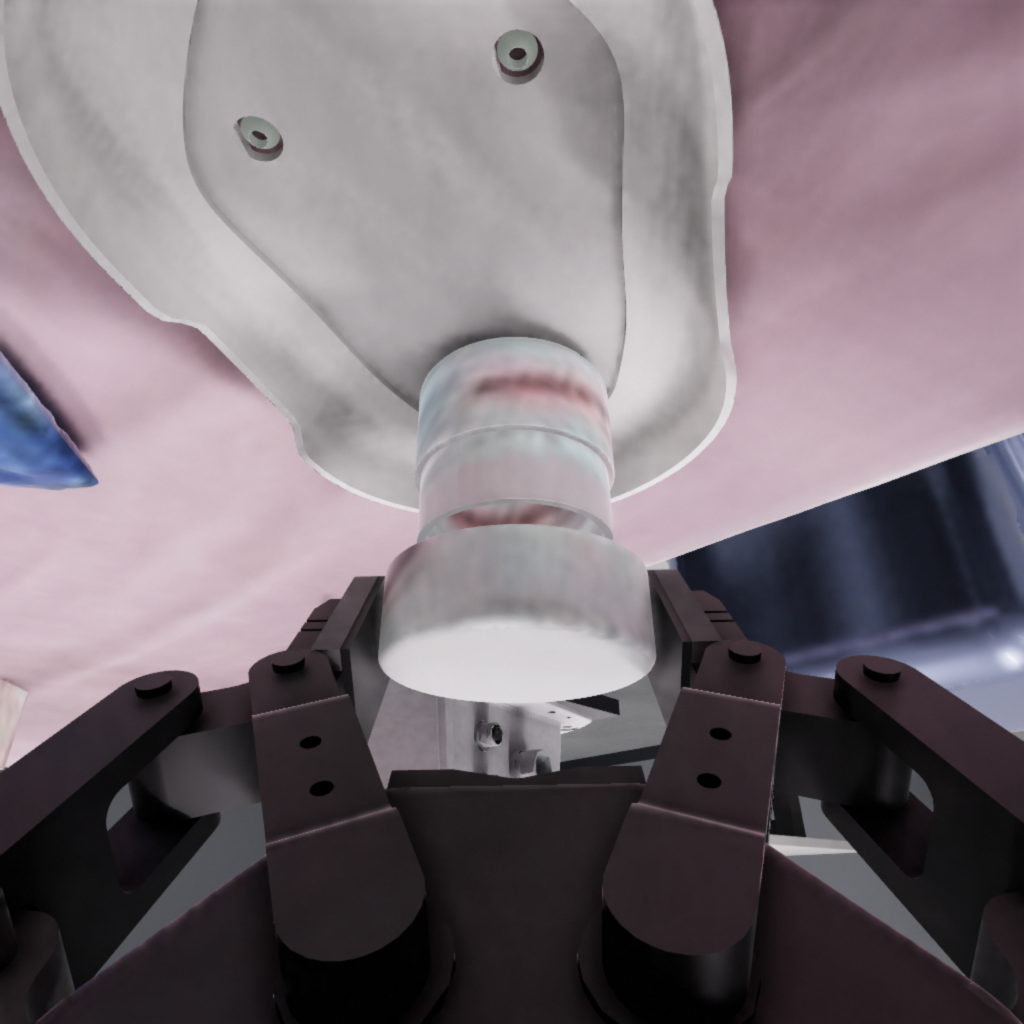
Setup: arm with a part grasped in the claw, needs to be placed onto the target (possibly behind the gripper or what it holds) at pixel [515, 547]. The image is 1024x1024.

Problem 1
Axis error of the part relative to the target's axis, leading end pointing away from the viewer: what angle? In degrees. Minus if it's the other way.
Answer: 0
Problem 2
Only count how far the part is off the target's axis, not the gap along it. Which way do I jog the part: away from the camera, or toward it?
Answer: away
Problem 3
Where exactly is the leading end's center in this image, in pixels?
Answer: (516, 583)
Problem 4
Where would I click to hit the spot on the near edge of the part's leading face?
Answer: (515, 522)
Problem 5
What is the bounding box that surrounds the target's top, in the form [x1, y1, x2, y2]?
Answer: [418, 499, 613, 585]
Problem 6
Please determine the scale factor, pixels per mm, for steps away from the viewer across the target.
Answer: 1.9
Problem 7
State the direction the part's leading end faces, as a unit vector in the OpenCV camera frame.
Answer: [0.00, -0.88, 0.48]
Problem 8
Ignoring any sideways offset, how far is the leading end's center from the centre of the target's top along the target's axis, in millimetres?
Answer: 12.0 mm
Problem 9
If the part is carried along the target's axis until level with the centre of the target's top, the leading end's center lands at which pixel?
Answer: (515, 533)
